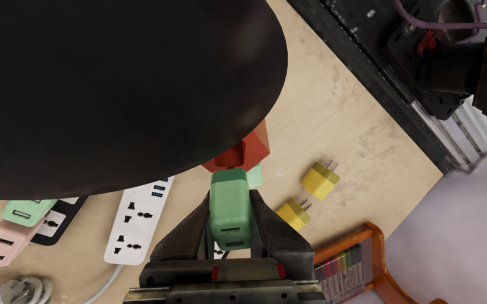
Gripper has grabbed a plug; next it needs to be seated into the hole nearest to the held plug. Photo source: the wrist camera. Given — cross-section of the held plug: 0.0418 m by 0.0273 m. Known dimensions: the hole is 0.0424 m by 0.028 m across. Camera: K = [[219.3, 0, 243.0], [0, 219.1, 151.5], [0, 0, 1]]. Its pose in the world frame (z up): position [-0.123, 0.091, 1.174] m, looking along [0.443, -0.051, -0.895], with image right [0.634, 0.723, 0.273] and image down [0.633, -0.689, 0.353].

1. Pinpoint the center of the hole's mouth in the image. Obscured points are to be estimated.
(229, 154)
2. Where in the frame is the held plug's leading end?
(232, 171)
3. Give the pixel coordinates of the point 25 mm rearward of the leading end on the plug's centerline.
(232, 193)
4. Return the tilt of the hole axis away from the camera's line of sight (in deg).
55°
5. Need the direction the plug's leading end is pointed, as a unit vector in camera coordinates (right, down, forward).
[-0.04, -0.65, 0.76]
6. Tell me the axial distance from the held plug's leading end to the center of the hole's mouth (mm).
15.5 mm
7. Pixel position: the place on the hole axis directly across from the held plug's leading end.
(229, 169)
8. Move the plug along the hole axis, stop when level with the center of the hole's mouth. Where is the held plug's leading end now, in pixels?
(231, 156)
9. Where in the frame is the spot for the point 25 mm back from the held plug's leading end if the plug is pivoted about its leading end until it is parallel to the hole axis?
(232, 197)
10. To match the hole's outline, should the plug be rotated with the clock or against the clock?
with
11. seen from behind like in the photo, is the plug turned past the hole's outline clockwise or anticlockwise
anticlockwise
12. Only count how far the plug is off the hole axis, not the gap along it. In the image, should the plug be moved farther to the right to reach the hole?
No
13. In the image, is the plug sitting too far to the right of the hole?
Yes
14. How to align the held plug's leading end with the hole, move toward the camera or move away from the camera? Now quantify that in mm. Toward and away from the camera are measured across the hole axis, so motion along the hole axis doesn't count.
toward, 3.7 mm
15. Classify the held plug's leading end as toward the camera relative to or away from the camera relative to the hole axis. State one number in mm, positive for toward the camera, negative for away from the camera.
-3.7
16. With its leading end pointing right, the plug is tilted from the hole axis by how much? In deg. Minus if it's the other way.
1
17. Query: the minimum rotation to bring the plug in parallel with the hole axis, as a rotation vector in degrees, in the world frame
[8, 10, 3]
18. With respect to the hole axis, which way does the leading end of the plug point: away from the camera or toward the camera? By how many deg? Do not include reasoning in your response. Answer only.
away, 14°
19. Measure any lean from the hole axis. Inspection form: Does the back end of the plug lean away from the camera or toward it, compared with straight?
The back end leans 14° toward the camera.
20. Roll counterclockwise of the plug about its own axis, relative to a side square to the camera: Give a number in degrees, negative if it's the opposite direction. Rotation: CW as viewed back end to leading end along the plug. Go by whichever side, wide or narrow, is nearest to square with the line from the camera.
10
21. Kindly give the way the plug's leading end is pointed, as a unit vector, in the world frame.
[-0.10, 0.38, -0.92]
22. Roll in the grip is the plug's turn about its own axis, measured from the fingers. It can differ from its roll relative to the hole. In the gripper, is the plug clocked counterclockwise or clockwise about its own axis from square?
counterclockwise
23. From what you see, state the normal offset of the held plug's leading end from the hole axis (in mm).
4.3 mm
